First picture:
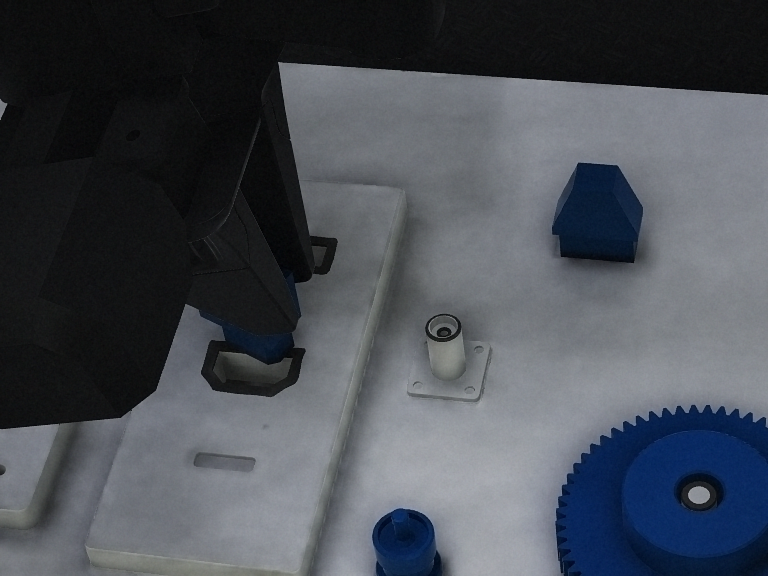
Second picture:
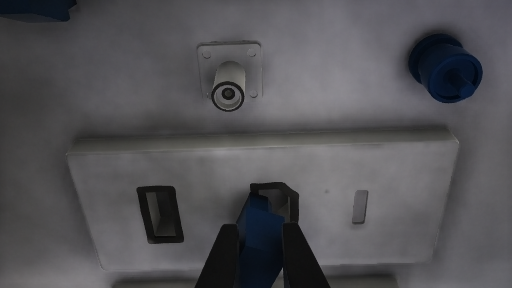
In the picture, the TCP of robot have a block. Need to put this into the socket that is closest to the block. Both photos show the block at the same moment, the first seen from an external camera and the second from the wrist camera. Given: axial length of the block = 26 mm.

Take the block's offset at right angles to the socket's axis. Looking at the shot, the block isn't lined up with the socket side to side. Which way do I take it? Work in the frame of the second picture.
Right

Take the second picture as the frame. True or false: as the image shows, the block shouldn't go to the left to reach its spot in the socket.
True
